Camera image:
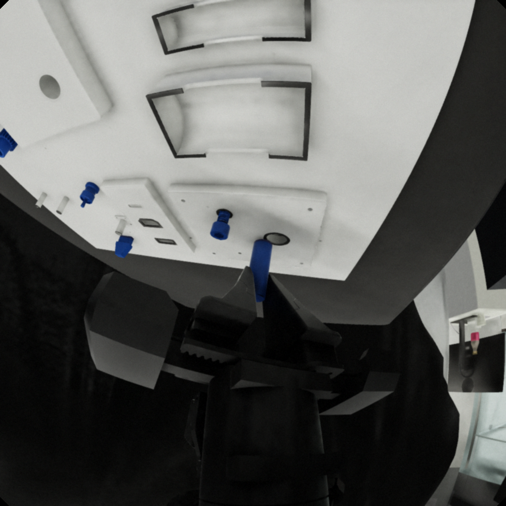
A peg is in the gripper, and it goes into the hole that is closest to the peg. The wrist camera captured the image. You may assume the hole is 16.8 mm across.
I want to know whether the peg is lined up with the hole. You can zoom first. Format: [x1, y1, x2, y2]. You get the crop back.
[220, 210, 320, 310]
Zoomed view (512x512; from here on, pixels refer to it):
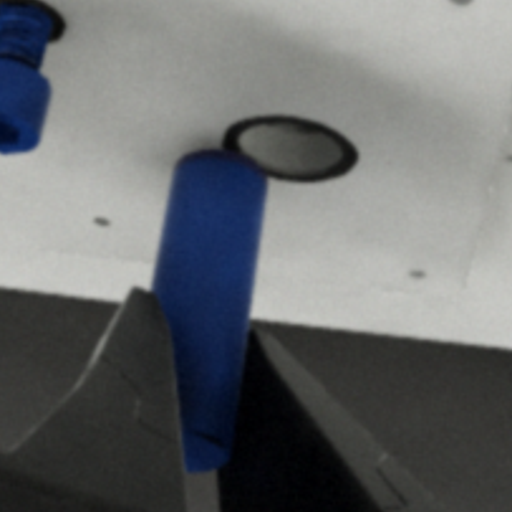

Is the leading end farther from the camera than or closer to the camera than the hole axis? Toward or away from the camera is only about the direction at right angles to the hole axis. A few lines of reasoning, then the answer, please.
Leading end at (220, 176), hole at (289, 150)
Gap along the axis ≈ 2.3 mm
Pushed straight in, it lands at (222, 164)
Its miss has a component of 24.6 px farther from the camera
Scale that way ≈ 2.81 px/mm
Offset = 24.6 / 2.81 = 8.8 mm
Answer: farther

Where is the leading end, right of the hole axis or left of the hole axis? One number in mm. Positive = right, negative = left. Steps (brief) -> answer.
Leading end at (220, 176), hole at (289, 150)
Gap along the axis ≈ 2.3 mm
Pushed straight in, it lands at (222, 164)
Its miss has a component of 64.0 px left
Scale that way ≈ 6.08 px/mm
Offset = 64.0 / 6.08 = 10.5 mm
Answer: -10.5

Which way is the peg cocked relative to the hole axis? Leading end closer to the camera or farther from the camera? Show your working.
If it were straight, the peg would be seen about 64° from end-on
It's seen about 54° from end-on
Its tail end leans 64 - 54 = 10° closer to the camera, so its leading end points farther from the camera
Answer: farther

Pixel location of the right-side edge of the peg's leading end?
(268, 184)

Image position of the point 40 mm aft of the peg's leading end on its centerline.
(184, 392)

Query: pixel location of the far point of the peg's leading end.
(217, 203)

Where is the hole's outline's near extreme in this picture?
(295, 124)

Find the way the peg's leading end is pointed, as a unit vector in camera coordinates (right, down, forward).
[0.16, -0.82, 0.55]
